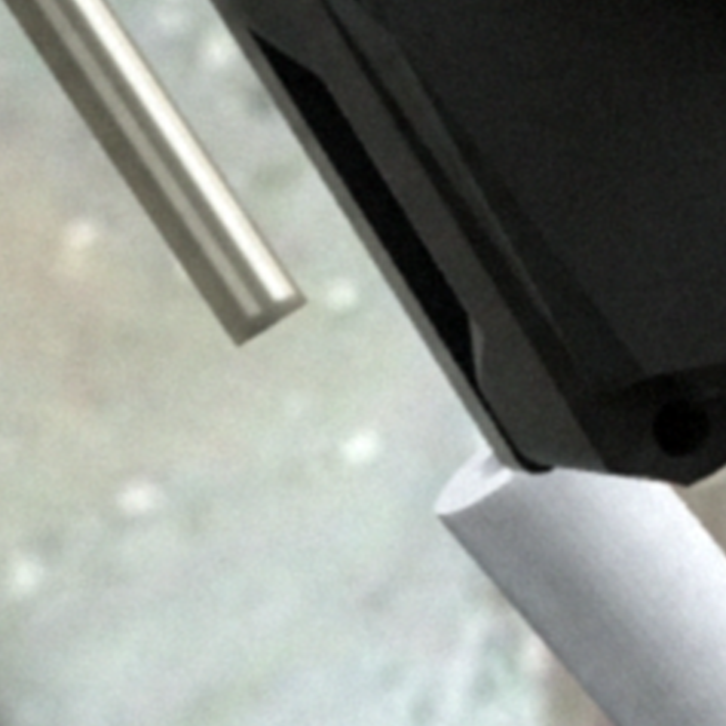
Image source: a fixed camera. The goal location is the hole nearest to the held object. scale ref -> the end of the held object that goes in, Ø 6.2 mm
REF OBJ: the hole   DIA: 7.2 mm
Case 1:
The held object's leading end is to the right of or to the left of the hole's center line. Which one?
Left
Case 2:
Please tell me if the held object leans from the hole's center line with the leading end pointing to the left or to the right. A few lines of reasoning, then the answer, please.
Leading end at [273, 325]
20 mm back along its center line: [111, 85]
If it were straight, that would be at [85, 103]
The difference has a component of 31.8 px to the right
At about 14.24 px/mm, that's 31.8 / 14.24 = 2.2 mm
Its rear end leans asin(2.2 / 20) = 6° that way, so its leading end points to the left
Final answer: Left
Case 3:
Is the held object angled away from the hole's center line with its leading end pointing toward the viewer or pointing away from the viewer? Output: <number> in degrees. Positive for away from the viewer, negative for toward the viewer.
-9
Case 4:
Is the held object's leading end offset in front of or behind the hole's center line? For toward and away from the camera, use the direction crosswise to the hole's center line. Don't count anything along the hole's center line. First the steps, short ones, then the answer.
Leading end at [273, 325], hole at [511, 449]
Gap along the axis ≈ 19.2 mm
Pushed straight in, it lands at [442, 525]
Its miss has a component of 14.6 px toward the viewer
Scale that way ≈ 3.01 px/mm
Offset = 14.6 / 3.01 = 4.9 mm
Final answer: In front
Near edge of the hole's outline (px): [519, 457]
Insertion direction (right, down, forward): [0.58, 0.72, 0.37]
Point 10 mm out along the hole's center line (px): [427, 348]
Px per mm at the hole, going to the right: 13.2
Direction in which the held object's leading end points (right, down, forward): [0.53, 0.82, 0.22]
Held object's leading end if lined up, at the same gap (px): [347, 251]
